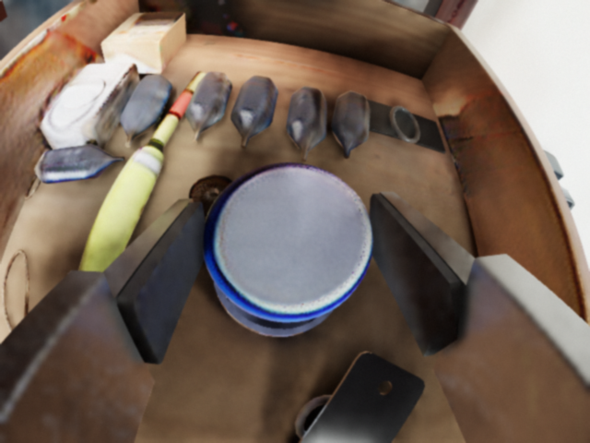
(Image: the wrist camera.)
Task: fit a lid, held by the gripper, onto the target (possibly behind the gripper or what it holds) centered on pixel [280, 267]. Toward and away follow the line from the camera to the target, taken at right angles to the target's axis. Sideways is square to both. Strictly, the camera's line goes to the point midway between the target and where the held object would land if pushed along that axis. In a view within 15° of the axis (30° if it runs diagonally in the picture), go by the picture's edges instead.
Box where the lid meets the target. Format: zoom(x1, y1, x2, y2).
zoom(160, 120, 430, 390)
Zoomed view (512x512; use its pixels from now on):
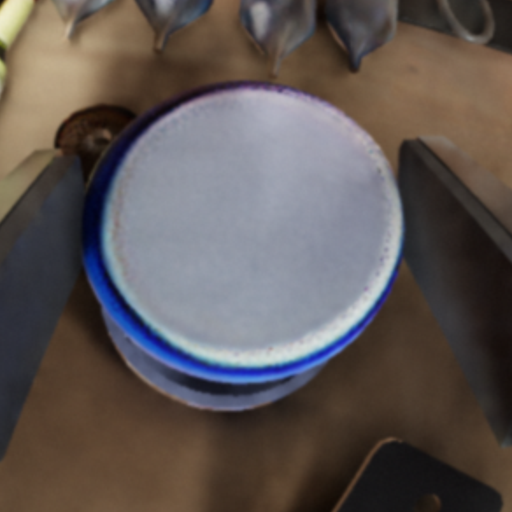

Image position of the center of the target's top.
(228, 278)

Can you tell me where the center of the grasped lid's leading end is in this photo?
(242, 226)

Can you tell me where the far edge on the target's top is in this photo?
(270, 176)

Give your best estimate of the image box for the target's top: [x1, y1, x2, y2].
[97, 166, 352, 408]

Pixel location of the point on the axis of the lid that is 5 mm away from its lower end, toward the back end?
(241, 211)

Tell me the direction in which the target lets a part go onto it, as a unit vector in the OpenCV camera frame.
[-0.19, 0.46, 0.87]

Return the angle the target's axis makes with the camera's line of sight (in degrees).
21

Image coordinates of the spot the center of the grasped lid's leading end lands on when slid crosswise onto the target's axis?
(244, 242)

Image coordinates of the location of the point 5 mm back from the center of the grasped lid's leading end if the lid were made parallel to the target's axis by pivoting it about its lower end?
(248, 211)

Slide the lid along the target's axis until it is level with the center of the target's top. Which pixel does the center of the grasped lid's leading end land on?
(226, 264)

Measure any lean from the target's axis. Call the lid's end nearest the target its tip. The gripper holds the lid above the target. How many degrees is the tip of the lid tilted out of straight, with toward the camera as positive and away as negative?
-4°

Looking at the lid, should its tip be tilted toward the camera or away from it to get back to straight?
toward

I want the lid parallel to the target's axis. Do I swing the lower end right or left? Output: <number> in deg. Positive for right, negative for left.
-10

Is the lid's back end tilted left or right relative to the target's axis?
Left

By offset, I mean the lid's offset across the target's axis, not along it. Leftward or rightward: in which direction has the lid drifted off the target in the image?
Leftward

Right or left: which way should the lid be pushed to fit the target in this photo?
It should be pushed to the right.

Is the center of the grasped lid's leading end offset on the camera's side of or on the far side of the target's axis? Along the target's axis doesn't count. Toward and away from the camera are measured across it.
Far side

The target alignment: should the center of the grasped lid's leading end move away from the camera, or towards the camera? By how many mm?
2 mm towards
